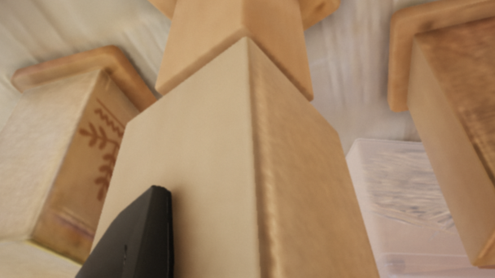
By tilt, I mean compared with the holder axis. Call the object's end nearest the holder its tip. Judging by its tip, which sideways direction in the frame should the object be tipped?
Right
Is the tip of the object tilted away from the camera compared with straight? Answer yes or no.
yes
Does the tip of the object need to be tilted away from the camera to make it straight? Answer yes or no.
no
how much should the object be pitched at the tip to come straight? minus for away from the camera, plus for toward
+3°
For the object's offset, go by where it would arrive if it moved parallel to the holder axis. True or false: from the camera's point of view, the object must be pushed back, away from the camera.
False
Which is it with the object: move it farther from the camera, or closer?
Move it closer to the camera, 9 mm.
